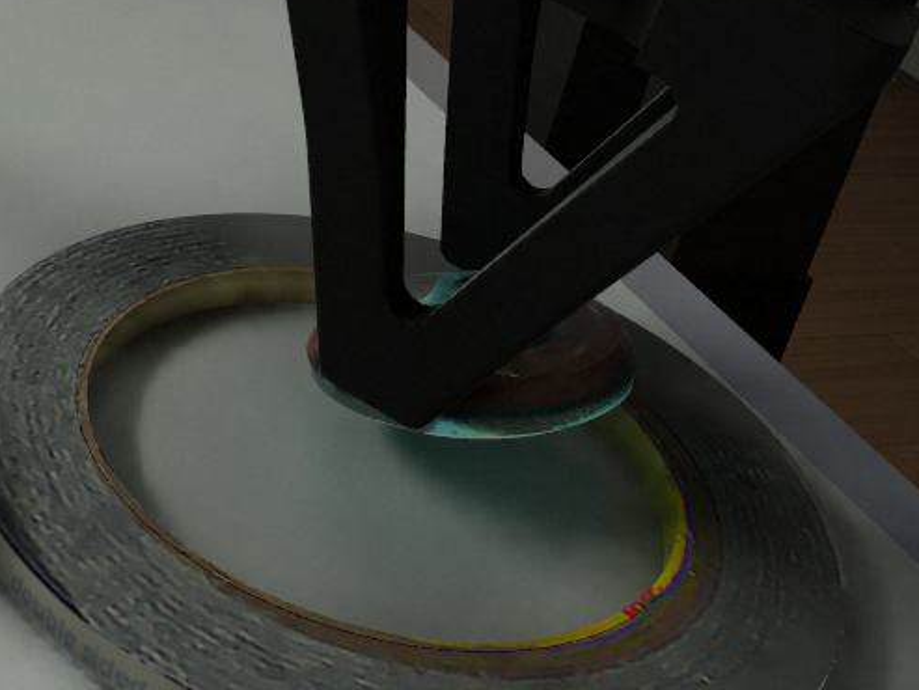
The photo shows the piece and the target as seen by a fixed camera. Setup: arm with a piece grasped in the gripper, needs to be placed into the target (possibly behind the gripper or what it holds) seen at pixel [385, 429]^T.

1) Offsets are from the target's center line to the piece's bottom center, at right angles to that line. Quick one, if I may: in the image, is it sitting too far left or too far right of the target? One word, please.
right
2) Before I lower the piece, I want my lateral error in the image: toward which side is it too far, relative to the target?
The right.
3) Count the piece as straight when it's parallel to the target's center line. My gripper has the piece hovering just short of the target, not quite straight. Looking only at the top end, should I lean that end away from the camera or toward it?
Toward the camera.
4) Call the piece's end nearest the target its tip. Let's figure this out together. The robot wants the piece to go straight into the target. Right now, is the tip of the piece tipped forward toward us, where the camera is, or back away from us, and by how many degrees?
Forward toward us, 6 degrees.
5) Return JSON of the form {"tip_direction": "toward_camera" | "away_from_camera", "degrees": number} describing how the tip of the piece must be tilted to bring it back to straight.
{"tip_direction": "away_from_camera", "degrees": 6}
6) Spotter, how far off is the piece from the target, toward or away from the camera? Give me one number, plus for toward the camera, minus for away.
-8.3 mm
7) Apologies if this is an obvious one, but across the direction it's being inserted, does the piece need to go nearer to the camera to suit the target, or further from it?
nearer
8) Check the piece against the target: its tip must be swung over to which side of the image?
Left
